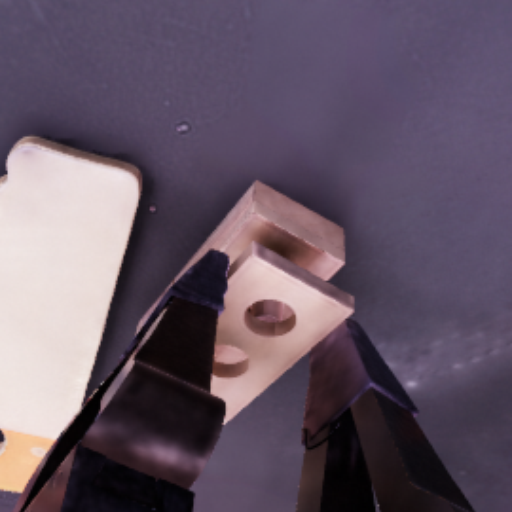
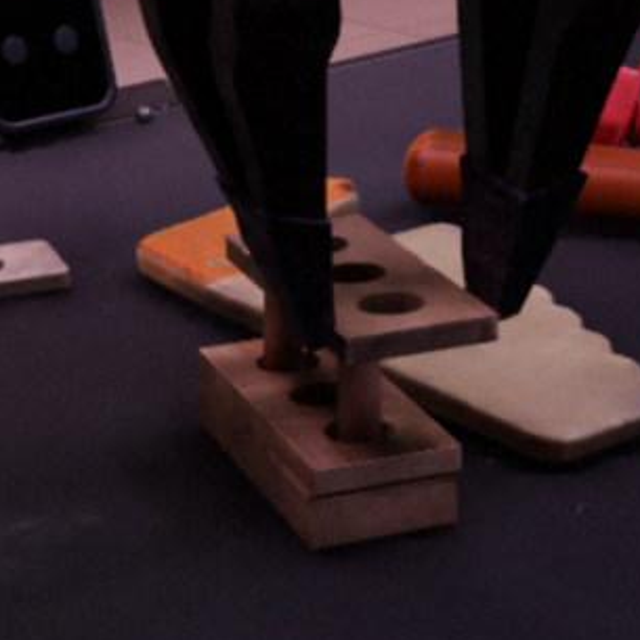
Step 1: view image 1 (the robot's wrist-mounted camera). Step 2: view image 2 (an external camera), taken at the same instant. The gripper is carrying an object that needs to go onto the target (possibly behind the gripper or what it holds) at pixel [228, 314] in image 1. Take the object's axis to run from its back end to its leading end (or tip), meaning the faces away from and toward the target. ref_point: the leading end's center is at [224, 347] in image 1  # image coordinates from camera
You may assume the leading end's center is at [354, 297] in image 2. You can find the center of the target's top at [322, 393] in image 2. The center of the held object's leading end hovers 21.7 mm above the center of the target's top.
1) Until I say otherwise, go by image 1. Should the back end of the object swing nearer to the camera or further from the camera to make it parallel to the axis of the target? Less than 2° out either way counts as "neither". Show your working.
Leading end at [224, 347]
10 mm back along its center line: [220, 377]
If it were straight, that would be at [220, 376]
The difference has a component of 0.4 px further from the camera
At about 2.65 px/mm, that's 0.4 / 2.65 = 0.2 mm
Its back end leans asin(0.2 / 10) = 1° that way, so its leading end points nearer to the camera
Answer: neither

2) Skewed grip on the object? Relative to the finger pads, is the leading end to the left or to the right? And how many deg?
1° left

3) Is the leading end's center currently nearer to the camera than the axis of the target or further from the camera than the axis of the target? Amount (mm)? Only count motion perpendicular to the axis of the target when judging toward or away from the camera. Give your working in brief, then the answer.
Image 1: leading end at [224, 347], target at [228, 314]
Image 2: leading end at [354, 297], target at [322, 393]
Let g be the gap along the axis, d the offset away from image 1's camera, and s the offset to the right in image 1
s ≈ 0.0 mm
In image 1 it looks 8.6 mm out along the axis: 0.7 g + 0.72 d = 8.6
In image 2 it looks 6.6 mm across the axis (right is positive): -0.73 d - 0.68 s = 6.6
Solving: g = 21.6 mm, d = -9.0 mm
Answer: 9.0 mm nearer
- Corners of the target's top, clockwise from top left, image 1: [253, 210], [346, 263], [208, 398], [126, 358]
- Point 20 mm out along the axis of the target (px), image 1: [221, 366]
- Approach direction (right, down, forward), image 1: [0.12, -0.68, 0.72]
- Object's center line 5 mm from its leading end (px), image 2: [353, 272]
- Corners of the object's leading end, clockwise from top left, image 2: [226, 259], [361, 238], [498, 341], [346, 366]
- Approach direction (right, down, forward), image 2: [0.05, 0.91, 0.41]
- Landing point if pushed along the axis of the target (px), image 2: [357, 404]
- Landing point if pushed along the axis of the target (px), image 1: [231, 291]

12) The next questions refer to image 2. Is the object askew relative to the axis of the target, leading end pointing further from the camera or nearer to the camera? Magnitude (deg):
1° nearer
